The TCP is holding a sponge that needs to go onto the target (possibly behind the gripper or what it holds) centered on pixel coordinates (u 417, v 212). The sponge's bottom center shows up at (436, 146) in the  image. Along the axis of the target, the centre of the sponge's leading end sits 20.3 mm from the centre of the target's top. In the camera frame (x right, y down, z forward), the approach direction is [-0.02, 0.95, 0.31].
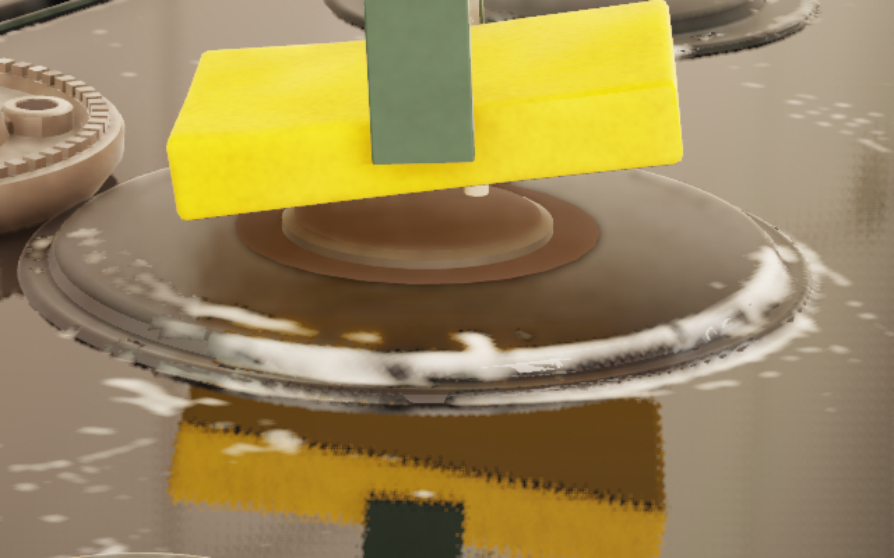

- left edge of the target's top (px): (293, 210)
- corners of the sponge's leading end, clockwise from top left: (213, 127), (674, 73), (682, 166), (179, 224)
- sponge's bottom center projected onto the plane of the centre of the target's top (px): (434, 226)
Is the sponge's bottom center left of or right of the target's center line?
right
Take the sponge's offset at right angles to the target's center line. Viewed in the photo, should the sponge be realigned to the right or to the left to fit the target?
Left
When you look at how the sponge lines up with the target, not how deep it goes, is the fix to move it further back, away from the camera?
Yes
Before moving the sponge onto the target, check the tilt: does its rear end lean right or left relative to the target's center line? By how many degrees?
left, 9°
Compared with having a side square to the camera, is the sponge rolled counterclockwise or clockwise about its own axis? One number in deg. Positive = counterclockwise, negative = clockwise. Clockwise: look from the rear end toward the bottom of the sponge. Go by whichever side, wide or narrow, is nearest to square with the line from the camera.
-5
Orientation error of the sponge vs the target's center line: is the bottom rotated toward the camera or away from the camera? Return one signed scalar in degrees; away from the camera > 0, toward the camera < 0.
0
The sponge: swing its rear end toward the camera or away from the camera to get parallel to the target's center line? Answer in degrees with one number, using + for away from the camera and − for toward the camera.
0
